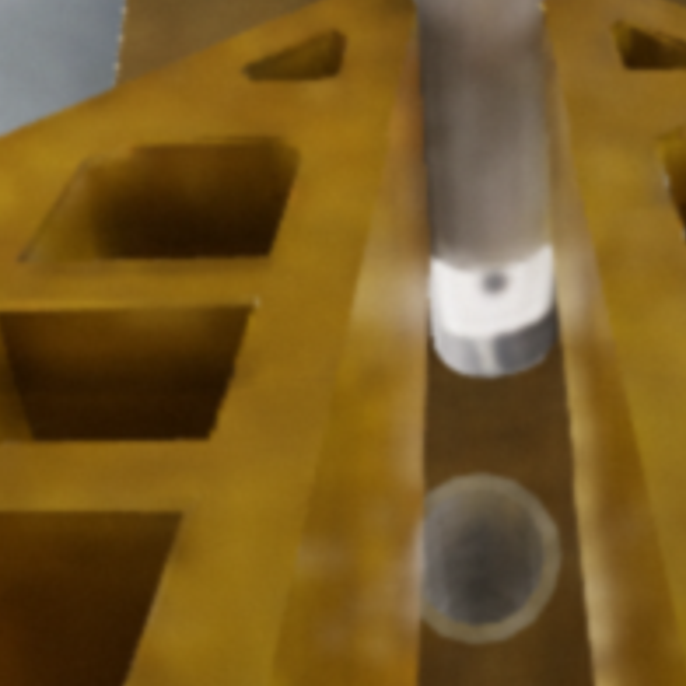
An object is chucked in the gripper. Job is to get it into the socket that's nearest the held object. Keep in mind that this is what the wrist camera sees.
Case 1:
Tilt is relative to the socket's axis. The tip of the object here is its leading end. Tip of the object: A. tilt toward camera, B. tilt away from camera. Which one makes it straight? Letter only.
B
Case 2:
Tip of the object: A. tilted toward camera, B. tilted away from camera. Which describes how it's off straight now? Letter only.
A
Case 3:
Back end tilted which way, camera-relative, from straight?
Away from the camera.
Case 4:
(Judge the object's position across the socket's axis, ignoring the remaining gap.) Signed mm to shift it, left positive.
2 mm
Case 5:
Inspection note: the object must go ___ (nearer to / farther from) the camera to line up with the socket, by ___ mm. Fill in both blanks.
Nearer to, 3 mm
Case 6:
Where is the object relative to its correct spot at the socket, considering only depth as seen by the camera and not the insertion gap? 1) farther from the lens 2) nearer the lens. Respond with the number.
1
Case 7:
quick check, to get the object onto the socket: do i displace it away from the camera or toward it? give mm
toward the camera, 3 mm
